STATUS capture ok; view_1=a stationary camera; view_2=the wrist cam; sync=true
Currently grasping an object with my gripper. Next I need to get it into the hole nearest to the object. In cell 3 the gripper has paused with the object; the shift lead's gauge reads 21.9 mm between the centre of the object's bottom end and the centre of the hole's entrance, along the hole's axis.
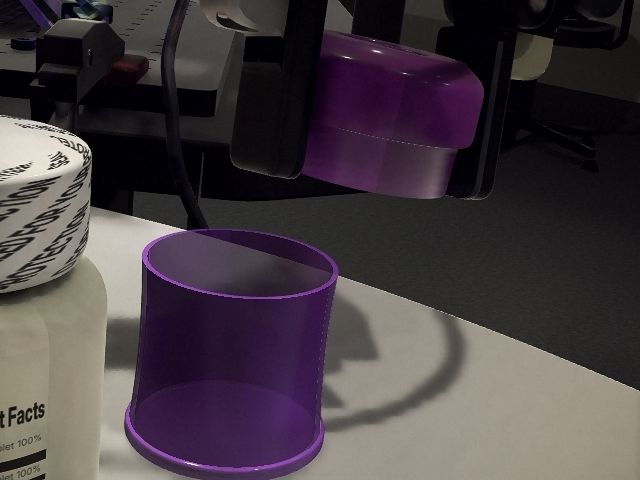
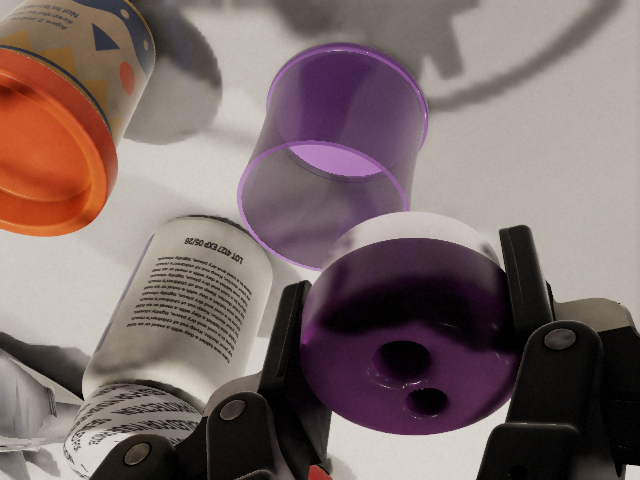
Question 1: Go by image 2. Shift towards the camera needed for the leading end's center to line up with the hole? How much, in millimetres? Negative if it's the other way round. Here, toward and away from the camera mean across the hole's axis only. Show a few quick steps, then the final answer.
Image 2: leading end at (409, 282), hole at (322, 211)
Image 1: leading end at (356, 172), hole at (241, 261)
Let g be the gap along the axis, d the offset away from image 2's camera, and s the offset to the right in image 2
s ≈ 23.3 mm
In image 2 it looks 10.3 mm out along the axis: 0.68 g + 0.73 d - 0.07 s = 10.3
In image 1 it looks 21.8 mm out along the axis: 0.94 g - 0.35 d - 0.01 s = 21.8
Solving: g = 21.9 mm, d = -4.1 mm
Answer: -4.1
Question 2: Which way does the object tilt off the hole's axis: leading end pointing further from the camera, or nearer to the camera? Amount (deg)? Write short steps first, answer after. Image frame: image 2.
If it were straight, the object would be seen about 47° from end-on
It's seen about 43° from end-on
Its tail end leans 47 - 43 = 4° nearer to the camera, so its leading end points further from the camera
Answer: 4° further
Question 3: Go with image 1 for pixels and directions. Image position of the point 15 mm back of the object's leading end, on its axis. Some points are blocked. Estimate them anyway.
(372, 105)
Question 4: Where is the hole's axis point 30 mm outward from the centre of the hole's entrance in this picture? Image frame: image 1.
(253, 129)
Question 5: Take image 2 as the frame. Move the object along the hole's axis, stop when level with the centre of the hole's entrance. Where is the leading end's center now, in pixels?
(418, 216)
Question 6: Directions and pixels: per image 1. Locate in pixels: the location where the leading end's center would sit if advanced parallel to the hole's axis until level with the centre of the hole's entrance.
(344, 265)
